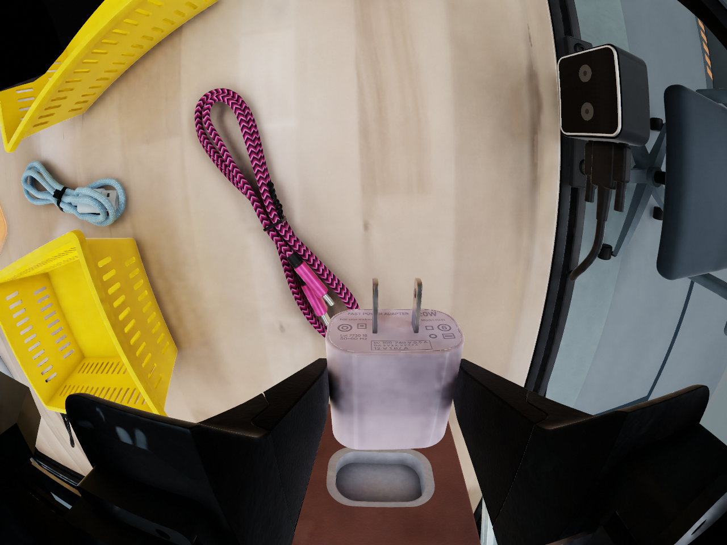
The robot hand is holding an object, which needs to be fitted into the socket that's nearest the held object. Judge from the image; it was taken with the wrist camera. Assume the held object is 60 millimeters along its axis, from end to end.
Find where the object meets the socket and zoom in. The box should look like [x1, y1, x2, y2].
[220, 145, 620, 545]
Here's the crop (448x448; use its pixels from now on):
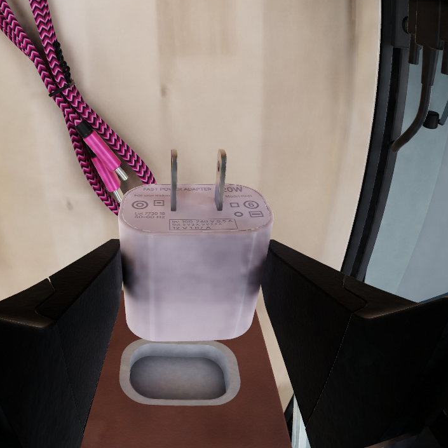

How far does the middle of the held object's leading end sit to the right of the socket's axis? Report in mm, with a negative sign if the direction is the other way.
-1.6

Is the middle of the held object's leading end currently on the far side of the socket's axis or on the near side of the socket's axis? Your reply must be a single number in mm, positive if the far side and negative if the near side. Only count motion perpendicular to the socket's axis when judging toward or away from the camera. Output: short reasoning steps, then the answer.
Leading end at (189, 310), socket at (180, 370)
Gap along the axis ≈ 57.3 mm
Pushed straight in, it lands at (172, 390)
Its miss has a component of 21.1 px to the near side
Scale that way ≈ 1.71 px/mm
Offset = 21.1 / 1.71 = 12.3 mm
=> -12.3

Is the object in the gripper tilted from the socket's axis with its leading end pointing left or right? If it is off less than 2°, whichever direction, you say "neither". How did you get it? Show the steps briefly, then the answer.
Leading end at (189, 310)
50 mm back along its center line: (197, 183)
If it were straight, that would be at (211, 183)
The difference has a component of 14.5 px left
At about 3.66 px/mm, that's 14.5 / 3.66 = 4.0 mm
Its back end leans asin(4.0 / 50) = 5° that way, so its leading end points right
=> Right
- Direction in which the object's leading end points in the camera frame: [0.00, 0.94, 0.34]
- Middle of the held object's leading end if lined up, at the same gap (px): (198, 288)
